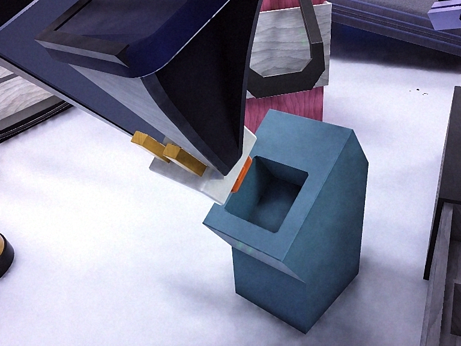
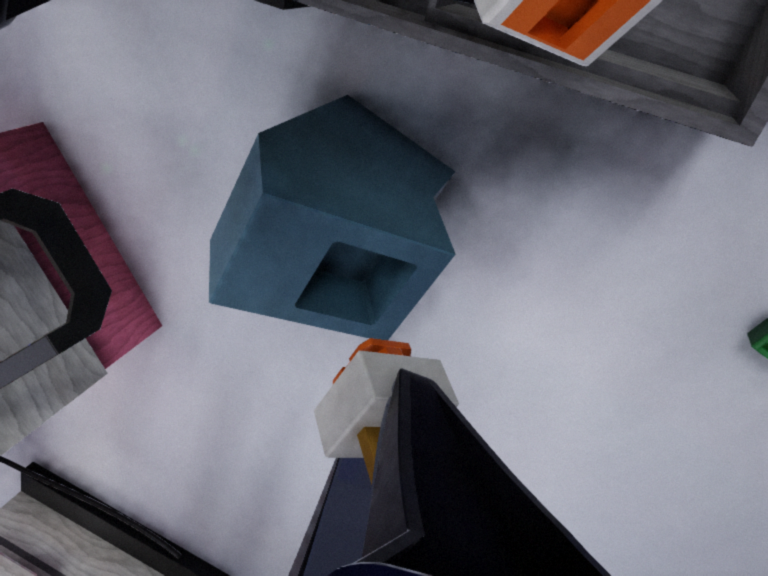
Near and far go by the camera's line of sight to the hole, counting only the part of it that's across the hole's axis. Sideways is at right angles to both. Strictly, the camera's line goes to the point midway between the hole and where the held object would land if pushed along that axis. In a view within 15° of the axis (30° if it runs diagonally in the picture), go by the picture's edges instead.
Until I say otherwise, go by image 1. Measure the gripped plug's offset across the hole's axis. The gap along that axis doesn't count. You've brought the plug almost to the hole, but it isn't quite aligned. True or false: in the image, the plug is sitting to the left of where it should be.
True
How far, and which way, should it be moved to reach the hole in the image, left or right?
5.4 mm right
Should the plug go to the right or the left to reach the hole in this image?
The right
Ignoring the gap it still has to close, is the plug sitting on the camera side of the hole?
No
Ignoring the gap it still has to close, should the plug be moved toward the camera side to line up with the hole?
Yes
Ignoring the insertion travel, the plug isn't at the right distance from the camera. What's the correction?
Bring it closer to the camera.
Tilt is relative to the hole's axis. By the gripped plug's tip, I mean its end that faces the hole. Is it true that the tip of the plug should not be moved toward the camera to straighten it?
No
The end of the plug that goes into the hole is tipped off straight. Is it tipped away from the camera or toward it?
away
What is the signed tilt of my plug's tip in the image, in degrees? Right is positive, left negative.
6°
